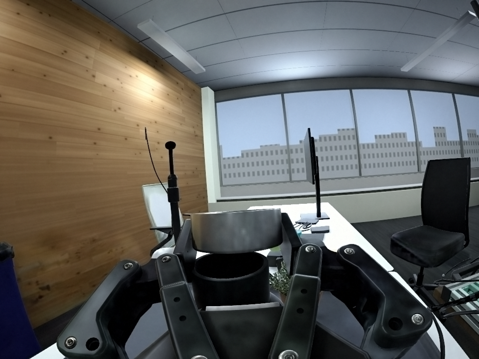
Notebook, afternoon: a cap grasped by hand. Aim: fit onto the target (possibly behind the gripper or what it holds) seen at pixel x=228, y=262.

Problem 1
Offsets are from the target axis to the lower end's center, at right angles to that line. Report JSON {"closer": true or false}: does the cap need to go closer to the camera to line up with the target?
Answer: {"closer": true}
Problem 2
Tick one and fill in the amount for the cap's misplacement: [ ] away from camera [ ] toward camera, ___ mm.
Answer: Away from camera, 6 mm
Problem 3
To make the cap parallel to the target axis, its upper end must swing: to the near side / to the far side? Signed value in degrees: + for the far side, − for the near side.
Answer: -10
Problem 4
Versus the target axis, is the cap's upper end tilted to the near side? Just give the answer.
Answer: no
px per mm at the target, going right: 1.6
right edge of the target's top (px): [268, 259]
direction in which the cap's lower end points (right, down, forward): [0.07, 0.99, -0.15]
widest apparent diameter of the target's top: 79 px
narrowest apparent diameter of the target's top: 31 px
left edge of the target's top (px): [189, 265]
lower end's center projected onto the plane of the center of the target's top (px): [239, 258]
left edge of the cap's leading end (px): [193, 248]
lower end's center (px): [237, 245]
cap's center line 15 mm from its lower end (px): [236, 222]
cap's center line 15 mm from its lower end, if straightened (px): [236, 222]
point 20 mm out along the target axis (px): [226, 231]
